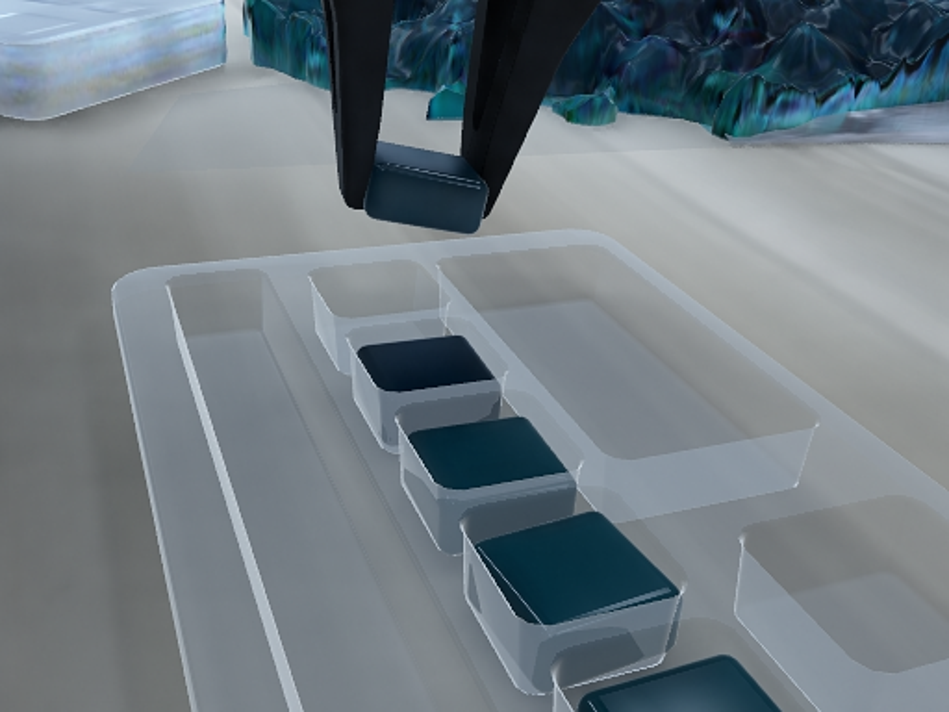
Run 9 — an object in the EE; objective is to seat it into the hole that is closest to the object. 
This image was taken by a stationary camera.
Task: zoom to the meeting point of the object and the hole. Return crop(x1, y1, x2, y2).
crop(280, 130, 610, 460)
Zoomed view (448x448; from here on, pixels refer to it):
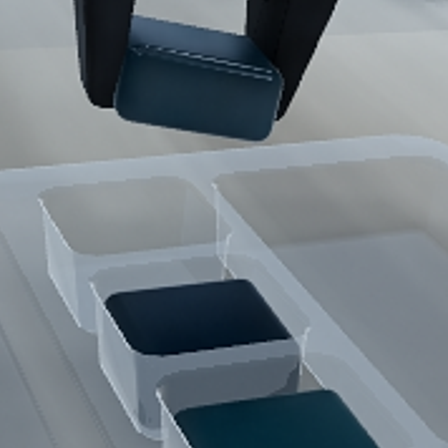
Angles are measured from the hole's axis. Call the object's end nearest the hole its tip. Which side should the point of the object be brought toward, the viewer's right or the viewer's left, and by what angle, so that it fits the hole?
The viewer's right, 11°
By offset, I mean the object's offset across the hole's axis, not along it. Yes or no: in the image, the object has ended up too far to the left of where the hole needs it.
No
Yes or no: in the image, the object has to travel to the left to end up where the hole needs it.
Yes
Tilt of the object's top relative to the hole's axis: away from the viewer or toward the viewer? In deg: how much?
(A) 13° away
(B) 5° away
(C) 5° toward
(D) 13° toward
B
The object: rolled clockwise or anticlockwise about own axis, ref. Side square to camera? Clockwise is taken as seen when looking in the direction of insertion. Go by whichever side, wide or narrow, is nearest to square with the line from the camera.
Anticlockwise
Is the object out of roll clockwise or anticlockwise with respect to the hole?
Clockwise
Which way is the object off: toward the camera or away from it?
Toward the camera, 4 mm.
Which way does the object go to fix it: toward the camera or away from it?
Away from the camera, 4 mm.
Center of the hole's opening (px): (133,213)
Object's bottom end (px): (180,113)
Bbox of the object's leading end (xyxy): [95, 79, 270, 149]
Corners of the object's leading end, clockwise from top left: (95,79), (237,104), (270,149), (114,123)
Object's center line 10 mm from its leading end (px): (196,39)
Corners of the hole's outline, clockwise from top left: (34,189), (183,175), (238,238), (76,257)
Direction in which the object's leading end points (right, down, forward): [-0.23, 0.90, 0.36]
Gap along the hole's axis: 16 mm
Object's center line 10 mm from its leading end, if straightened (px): (182,38)
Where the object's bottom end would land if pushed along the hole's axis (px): (177,226)
